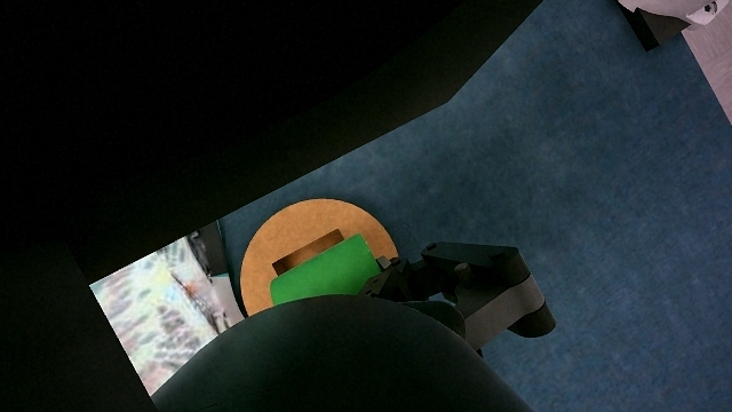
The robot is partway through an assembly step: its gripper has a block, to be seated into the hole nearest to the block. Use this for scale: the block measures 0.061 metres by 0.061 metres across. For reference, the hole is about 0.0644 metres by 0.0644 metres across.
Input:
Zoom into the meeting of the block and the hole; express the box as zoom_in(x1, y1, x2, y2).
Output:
zoom_in(230, 160, 470, 400)
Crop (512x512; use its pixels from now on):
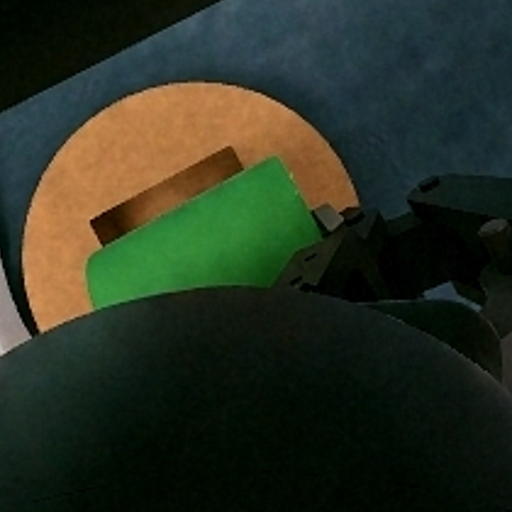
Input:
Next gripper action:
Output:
Swing the block's back end 4.8° down in the image, pivoting on its leading end. Shift the block 17 mm left and 1 mm up in the image. Then slide it straight in.
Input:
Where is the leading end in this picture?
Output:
(240, 262)
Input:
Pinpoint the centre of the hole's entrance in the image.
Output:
(197, 252)
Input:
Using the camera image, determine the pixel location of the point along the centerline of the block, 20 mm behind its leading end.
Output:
(238, 272)
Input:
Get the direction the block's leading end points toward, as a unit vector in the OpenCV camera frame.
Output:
[-0.05, 0.11, 0.99]
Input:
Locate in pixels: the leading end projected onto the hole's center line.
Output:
(195, 259)
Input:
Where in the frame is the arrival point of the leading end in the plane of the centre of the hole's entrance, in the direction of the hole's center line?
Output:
(240, 254)
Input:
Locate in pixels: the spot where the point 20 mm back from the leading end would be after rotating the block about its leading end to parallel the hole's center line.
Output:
(240, 276)
